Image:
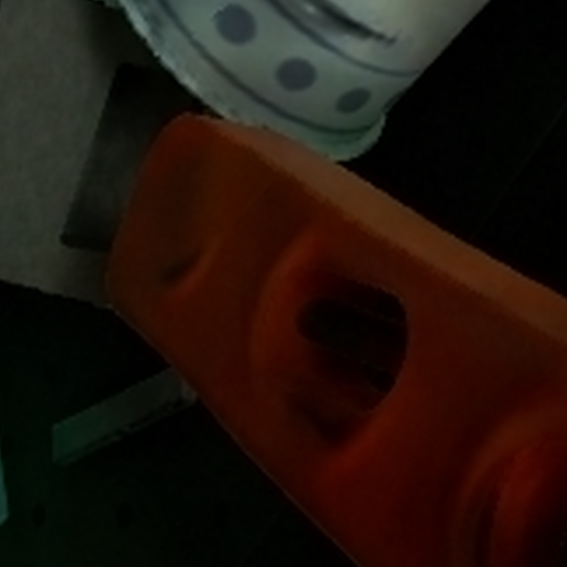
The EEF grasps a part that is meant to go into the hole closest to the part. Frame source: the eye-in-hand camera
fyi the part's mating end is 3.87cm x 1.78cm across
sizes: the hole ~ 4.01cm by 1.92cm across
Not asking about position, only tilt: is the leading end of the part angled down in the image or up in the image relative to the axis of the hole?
Up
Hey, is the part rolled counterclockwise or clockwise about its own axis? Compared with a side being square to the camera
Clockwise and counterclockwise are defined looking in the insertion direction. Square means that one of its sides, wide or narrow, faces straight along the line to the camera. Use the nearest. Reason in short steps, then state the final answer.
Across its leading end, its midline runs from (147, 270) to (200, 135)
Square to the camera, that would run from (127, 260) to (220, 146)
So it's rolled about 20° counterclockwise
Answer: Counterclockwise
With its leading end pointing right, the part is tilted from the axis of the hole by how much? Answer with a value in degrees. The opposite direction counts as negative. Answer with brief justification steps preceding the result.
Leading end at (174, 203)
50 mm back along its center line: (296, 300)
If it were straight, that would be at (240, 274)
The difference has a component of 56.8 px right
At about 6.43 px/mm, that's 56.8 / 6.43 = 8.8 mm
Its rear end leans asin(8.8 / 50) = 10° that way, so its leading end points left
Answer: -10
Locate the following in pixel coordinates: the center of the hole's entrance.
(136, 163)
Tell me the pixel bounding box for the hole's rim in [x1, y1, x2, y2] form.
[61, 65, 210, 256]
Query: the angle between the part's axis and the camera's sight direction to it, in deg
28 degrees
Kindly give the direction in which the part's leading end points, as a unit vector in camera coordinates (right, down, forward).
[-0.49, -0.33, 0.80]
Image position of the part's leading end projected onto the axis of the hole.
(174, 203)
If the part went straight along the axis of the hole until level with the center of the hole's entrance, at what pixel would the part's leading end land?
(136, 162)
